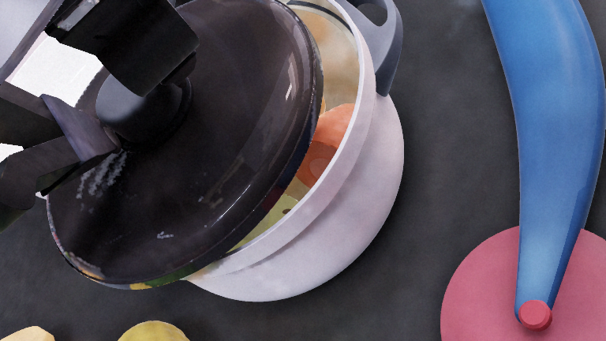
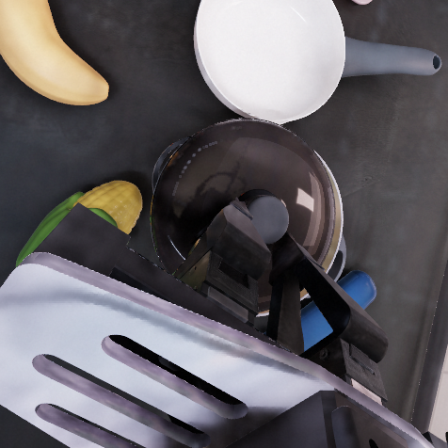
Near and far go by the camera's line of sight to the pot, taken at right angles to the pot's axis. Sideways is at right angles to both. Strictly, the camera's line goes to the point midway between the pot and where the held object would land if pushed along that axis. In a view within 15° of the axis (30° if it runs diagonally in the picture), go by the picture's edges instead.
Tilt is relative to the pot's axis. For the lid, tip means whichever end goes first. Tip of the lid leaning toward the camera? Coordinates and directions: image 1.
Yes
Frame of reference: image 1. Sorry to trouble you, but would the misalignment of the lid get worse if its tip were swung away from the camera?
No
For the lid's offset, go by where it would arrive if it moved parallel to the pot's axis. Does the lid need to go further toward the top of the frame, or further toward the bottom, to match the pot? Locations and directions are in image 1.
Further toward the top
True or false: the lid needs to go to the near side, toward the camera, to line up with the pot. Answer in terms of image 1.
True
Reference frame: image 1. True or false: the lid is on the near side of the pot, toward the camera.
False
